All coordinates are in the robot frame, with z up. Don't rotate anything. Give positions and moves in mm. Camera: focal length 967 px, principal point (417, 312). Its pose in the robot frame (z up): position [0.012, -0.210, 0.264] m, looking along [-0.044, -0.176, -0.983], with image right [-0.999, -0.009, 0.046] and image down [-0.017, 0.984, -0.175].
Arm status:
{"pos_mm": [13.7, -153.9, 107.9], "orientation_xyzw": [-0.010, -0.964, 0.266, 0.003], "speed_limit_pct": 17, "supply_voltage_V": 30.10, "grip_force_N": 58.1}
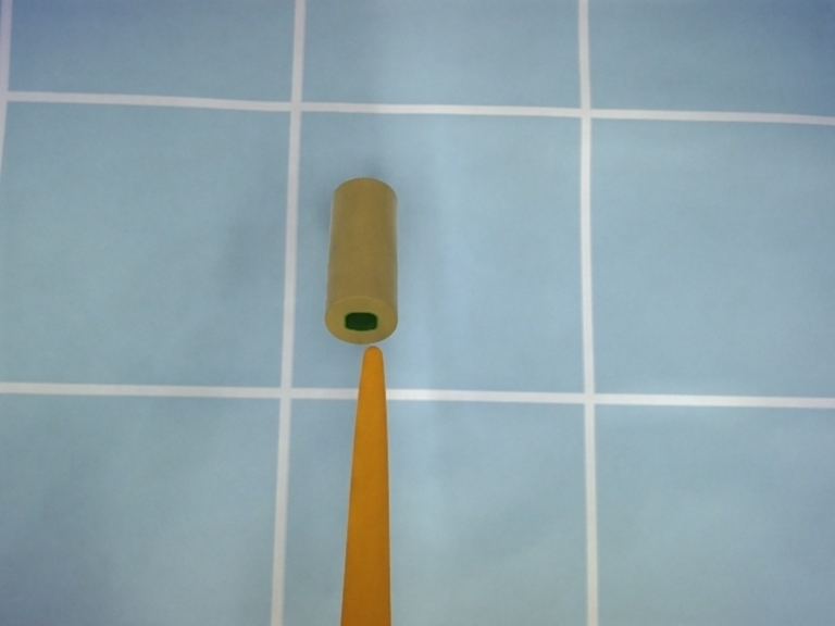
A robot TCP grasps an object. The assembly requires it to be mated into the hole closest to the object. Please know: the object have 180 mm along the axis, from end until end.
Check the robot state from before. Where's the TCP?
[13.7, -153.9, 107.9]
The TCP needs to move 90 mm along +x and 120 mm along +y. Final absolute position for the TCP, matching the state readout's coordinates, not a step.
[103.7, -33.9, 107.9]
